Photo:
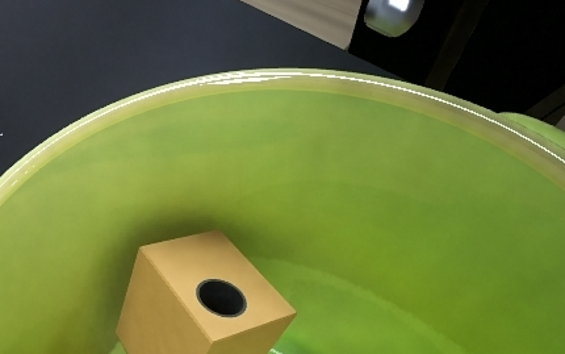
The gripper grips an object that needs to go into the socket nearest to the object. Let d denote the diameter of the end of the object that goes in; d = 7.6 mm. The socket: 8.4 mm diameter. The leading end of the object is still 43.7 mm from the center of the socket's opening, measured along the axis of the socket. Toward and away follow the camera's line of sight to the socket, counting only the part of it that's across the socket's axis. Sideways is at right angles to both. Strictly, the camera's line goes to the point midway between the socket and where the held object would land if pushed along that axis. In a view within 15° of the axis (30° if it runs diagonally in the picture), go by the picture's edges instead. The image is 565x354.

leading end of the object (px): (378, 31)
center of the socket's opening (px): (221, 297)
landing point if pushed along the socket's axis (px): (230, 299)
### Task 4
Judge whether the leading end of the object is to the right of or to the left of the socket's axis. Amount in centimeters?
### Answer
right, 0.16 cm
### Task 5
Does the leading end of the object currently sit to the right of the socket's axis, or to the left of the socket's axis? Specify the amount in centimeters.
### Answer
right, 0.16 cm
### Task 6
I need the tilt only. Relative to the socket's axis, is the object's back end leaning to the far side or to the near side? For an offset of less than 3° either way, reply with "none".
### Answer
far side
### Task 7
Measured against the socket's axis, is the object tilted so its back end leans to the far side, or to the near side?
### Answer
far side
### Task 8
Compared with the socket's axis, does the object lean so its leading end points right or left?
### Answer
left
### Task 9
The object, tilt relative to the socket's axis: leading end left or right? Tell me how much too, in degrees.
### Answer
left, 7.1°
